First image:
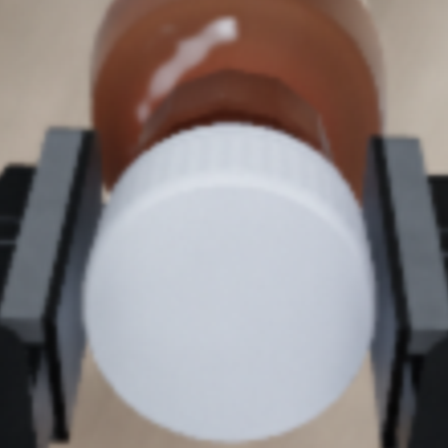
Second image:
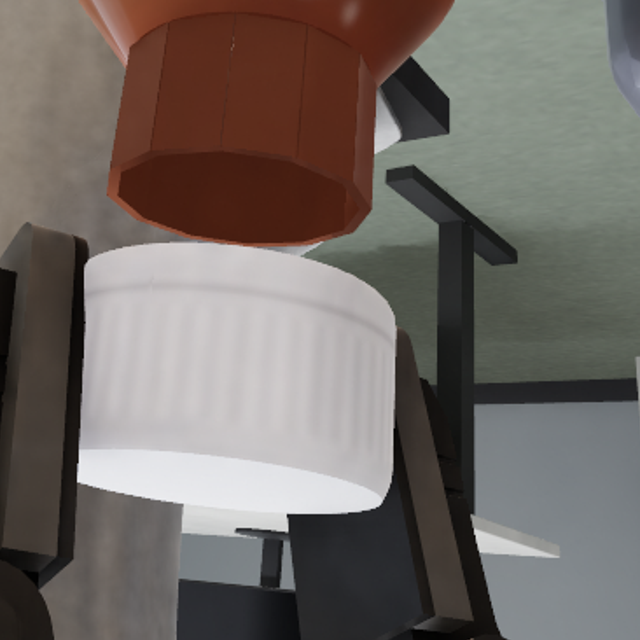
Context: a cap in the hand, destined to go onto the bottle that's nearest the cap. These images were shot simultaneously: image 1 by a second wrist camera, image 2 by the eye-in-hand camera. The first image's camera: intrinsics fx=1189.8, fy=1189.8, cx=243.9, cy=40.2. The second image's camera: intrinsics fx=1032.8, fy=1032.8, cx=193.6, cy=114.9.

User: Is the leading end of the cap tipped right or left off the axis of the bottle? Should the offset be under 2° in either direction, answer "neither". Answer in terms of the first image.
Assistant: neither
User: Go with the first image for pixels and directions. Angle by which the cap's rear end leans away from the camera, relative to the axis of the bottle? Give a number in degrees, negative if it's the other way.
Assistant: 1
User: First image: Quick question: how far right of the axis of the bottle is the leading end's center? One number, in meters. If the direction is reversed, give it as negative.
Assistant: 0.0006
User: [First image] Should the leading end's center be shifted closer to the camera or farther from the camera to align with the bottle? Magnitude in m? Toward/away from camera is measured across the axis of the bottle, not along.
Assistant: Closer, 0.0016 m
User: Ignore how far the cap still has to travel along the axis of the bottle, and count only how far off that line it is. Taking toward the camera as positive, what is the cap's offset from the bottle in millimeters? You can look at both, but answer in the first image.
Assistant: -1.6 mm
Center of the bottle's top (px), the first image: (231, 200)
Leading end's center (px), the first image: (232, 245)
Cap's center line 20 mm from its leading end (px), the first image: (229, 314)
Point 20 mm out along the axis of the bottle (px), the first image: (227, 256)
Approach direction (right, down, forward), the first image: [0.02, -0.25, 0.97]
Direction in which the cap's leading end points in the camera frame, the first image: [0.01, -0.28, 0.96]
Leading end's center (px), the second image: (228, 299)
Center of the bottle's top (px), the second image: (236, 202)
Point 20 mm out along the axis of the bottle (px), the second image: (219, 362)
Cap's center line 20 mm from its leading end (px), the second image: (211, 477)
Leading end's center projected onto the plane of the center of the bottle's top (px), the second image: (239, 197)
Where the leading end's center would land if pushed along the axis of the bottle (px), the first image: (234, 210)
